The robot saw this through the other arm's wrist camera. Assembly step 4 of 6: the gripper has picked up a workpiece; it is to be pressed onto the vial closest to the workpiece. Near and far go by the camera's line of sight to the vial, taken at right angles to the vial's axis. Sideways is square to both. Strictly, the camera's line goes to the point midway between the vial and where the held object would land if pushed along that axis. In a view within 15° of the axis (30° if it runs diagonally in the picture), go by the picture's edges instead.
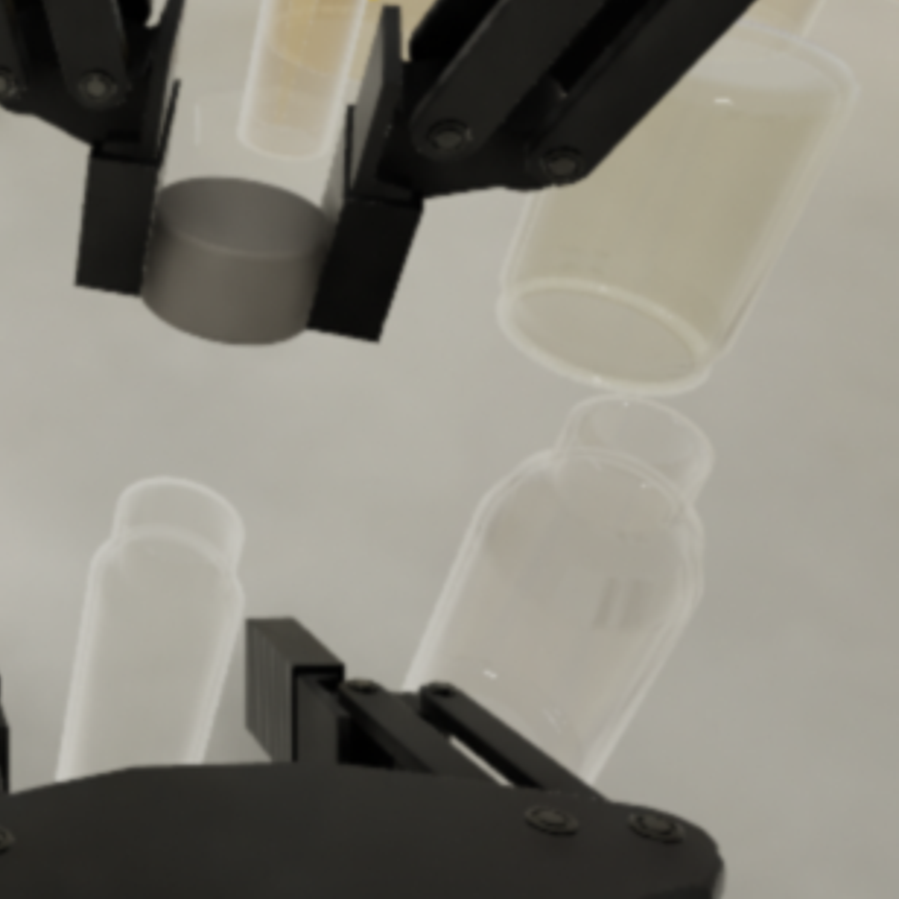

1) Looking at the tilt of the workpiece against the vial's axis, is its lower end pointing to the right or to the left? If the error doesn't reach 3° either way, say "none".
none
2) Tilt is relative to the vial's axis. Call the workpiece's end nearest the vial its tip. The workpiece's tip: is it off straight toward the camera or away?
Toward, by 5°.
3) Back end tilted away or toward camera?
away
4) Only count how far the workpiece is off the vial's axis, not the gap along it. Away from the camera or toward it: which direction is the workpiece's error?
Away from the camera.
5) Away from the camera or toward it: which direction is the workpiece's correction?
Toward the camera.
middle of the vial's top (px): (180, 513)
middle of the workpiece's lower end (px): (223, 302)
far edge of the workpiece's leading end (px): (231, 263)
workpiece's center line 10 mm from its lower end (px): (239, 228)
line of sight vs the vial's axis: 47°
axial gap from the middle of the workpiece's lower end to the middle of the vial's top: 29.6 mm
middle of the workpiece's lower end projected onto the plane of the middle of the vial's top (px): (186, 483)
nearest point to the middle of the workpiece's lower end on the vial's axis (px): (218, 329)
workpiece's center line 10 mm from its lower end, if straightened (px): (238, 231)
